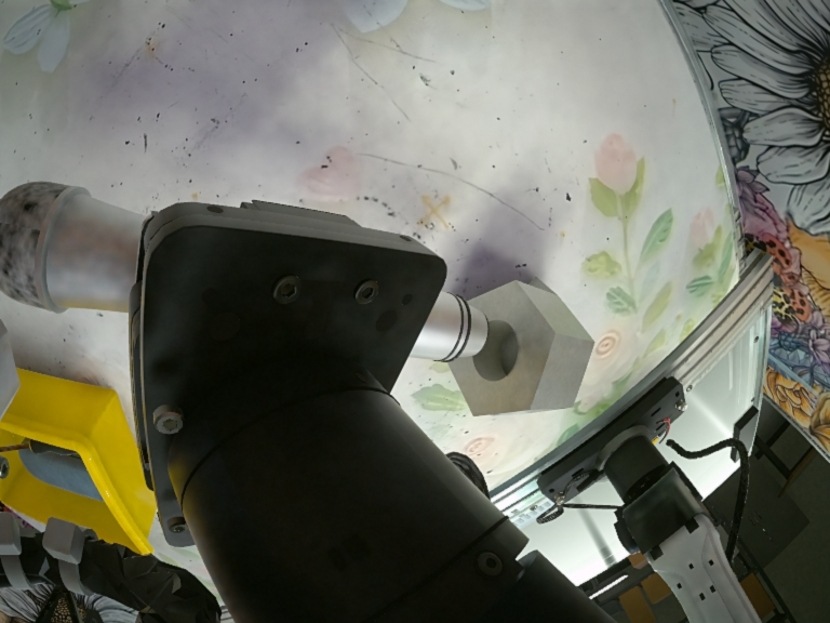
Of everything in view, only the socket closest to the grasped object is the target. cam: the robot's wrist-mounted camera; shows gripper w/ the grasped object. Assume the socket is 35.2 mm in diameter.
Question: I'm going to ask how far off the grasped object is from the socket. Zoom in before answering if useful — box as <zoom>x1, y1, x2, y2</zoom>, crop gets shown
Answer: <zoom>420, 250, 580, 410</zoom>
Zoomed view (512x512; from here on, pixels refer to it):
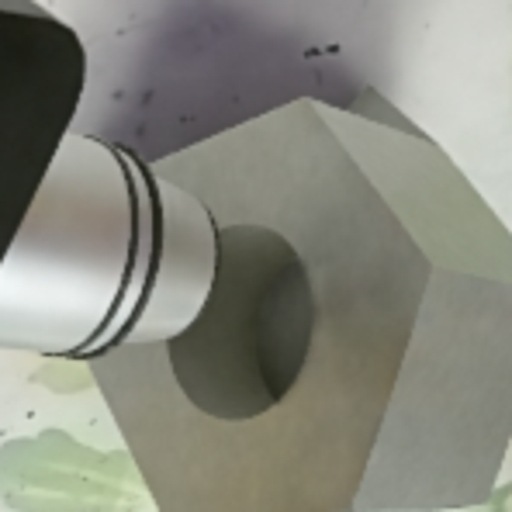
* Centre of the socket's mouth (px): (236, 321)
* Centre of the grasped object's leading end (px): (172, 266)
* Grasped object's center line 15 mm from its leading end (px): (99, 252)
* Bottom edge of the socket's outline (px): (219, 419)
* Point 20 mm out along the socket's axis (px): (156, 310)
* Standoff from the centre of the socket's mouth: 20.5 mm
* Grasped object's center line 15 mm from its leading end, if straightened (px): (105, 254)
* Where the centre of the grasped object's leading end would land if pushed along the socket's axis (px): (254, 280)
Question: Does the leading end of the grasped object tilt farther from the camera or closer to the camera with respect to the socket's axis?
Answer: Closer
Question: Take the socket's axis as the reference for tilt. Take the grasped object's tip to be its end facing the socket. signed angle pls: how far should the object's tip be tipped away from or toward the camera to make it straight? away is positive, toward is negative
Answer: +6°
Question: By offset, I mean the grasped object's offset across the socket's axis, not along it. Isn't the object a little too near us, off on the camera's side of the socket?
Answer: Yes
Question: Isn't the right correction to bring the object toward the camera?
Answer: No
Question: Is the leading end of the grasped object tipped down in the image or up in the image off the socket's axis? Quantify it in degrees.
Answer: 1° down
